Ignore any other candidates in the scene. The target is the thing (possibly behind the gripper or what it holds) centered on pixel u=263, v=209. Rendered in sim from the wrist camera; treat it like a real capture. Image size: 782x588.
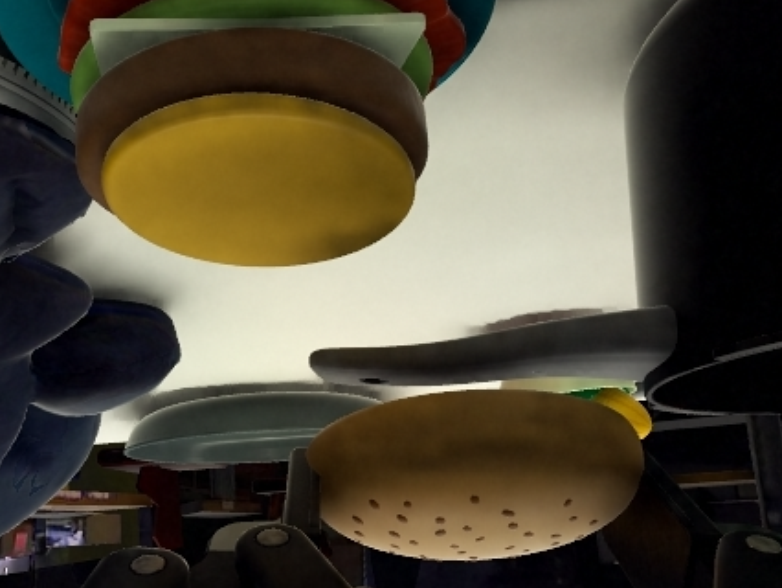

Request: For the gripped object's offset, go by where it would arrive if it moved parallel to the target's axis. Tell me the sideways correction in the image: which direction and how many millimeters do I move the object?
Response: Left, 37.0 mm
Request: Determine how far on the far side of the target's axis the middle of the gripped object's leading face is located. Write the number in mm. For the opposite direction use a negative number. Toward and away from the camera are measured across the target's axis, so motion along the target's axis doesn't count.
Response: 22.8
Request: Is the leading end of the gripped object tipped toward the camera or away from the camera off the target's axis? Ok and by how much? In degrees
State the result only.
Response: away, 14°
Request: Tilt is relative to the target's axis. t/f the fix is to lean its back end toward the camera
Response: false
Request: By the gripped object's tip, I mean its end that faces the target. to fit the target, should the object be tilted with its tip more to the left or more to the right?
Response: left
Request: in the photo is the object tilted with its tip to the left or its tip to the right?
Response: right
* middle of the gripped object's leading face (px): (465, 450)
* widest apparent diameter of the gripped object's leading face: 330 px
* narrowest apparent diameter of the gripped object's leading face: 111 px
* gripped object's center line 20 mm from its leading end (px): (473, 546)
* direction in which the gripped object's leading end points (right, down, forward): [0.01, -0.90, 0.43]
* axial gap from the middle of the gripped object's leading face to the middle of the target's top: 47.8 mm
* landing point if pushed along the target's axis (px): (444, 235)
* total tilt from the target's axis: 15°
